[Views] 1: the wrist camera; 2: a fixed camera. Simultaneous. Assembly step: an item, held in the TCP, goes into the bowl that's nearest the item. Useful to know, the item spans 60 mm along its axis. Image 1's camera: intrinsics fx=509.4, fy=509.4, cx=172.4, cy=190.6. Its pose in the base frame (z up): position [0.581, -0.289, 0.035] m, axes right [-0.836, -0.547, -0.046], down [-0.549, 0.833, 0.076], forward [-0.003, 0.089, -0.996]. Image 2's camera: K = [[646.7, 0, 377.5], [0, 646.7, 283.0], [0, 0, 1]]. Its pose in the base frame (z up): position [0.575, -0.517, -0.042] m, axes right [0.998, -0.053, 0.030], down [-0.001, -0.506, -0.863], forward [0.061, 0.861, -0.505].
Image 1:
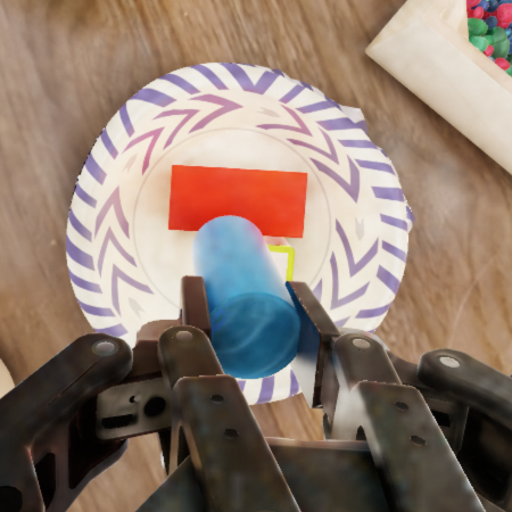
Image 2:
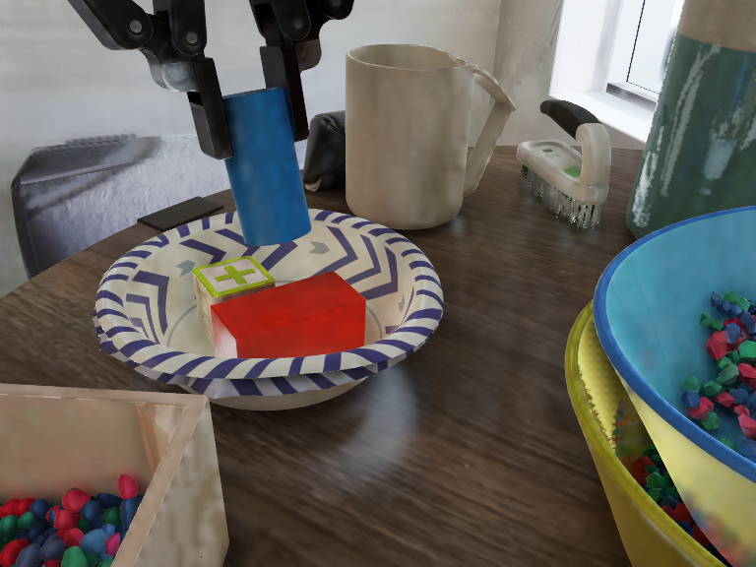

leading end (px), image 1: [228, 249]
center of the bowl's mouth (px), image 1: [232, 240]
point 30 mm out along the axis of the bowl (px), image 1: [237, 254]
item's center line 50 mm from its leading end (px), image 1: [247, 318]
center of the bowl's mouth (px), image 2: [275, 275]
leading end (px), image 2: [278, 235]
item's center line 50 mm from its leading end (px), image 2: [251, 118]
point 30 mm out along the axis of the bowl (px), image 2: [271, 213]
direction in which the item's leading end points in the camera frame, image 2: [0.16, 0.92, 0.35]
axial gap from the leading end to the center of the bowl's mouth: 18.7 mm
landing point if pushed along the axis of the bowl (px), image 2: [280, 273]
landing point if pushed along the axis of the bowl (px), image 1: [225, 241]
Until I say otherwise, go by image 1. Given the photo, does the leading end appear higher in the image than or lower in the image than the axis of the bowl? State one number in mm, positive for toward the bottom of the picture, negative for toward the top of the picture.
0.4
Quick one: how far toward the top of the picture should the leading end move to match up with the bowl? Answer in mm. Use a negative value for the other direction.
0.4
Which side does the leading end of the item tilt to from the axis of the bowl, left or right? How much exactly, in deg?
left, 3.3°
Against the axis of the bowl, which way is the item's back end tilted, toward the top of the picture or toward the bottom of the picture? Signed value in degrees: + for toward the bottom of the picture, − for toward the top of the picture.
14.0
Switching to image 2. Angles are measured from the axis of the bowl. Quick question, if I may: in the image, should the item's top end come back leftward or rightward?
It should come back 9.3° rightward.
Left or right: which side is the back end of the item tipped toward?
Left
